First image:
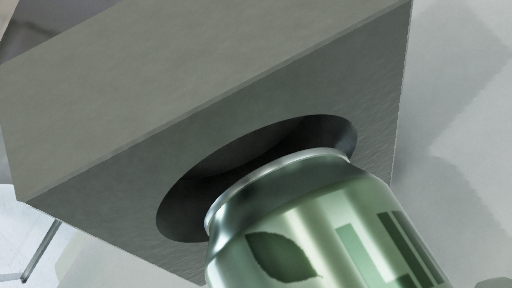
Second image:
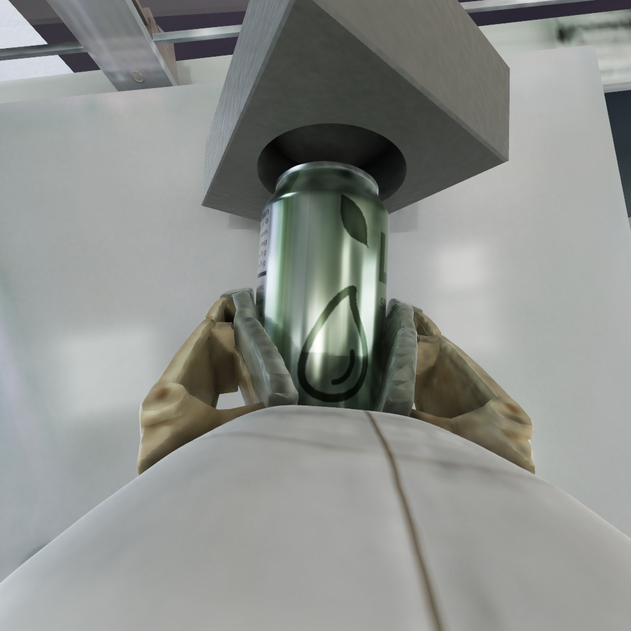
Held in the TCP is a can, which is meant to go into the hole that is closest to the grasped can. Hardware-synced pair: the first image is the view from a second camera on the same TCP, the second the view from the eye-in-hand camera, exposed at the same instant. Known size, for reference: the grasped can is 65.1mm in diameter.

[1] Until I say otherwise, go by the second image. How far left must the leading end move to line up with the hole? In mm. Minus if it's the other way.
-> -1.6

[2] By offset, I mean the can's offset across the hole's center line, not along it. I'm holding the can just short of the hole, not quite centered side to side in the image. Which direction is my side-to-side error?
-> Leftward.

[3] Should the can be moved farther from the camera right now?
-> No

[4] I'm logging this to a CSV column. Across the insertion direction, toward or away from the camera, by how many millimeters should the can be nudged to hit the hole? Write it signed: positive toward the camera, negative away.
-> 8.2
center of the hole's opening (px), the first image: [261, 186]
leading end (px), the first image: [277, 194]
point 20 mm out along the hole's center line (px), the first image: [288, 239]
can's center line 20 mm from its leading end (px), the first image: [304, 246]
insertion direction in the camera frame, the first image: [-0.41, -0.78, 0.47]
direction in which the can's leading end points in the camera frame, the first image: [-0.41, -0.78, 0.46]
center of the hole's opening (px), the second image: [330, 180]
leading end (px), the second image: [326, 193]
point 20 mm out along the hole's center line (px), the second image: [328, 219]
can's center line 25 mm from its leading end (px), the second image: [324, 239]
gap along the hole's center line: 2.1 mm
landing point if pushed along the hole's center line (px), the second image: [326, 189]
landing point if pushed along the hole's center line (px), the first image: [274, 189]
